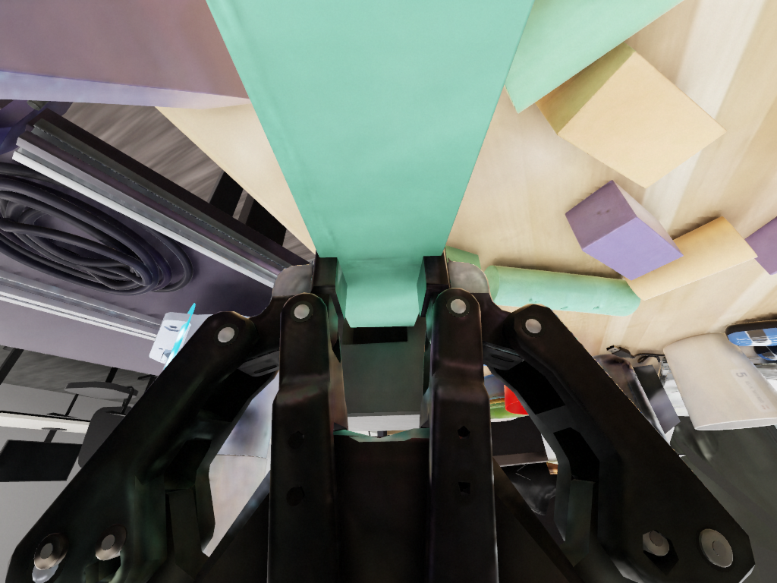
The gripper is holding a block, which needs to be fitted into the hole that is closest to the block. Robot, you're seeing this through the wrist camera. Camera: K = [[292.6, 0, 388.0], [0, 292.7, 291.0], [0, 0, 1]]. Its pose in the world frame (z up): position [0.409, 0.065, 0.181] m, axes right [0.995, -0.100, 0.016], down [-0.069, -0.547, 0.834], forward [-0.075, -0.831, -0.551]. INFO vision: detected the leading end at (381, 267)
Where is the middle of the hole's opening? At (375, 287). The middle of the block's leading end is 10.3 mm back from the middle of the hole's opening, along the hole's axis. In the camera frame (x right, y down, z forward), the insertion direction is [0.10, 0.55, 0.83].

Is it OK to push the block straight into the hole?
No. Swing the block's back end 4° left and 13° farther from the camera, pivoting on its leading end. Shift the block 6.5 mm left and 6.1 mm closer to the camera. Then guide it straight in.
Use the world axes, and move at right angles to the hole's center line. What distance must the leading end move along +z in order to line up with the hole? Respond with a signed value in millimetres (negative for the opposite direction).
7.1
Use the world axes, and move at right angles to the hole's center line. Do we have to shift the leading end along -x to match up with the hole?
yes
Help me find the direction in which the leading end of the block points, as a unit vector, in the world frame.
[-0.10, -0.97, -0.21]
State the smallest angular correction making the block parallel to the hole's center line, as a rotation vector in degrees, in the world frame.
[-12, 0, 6]
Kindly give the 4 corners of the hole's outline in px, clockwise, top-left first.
(349, 244), (402, 240), (407, 341), (341, 344)
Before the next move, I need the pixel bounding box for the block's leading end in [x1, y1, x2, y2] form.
[350, 215, 414, 327]
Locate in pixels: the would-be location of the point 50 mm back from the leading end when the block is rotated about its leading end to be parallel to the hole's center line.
(369, 202)
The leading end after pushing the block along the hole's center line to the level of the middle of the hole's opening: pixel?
(383, 277)
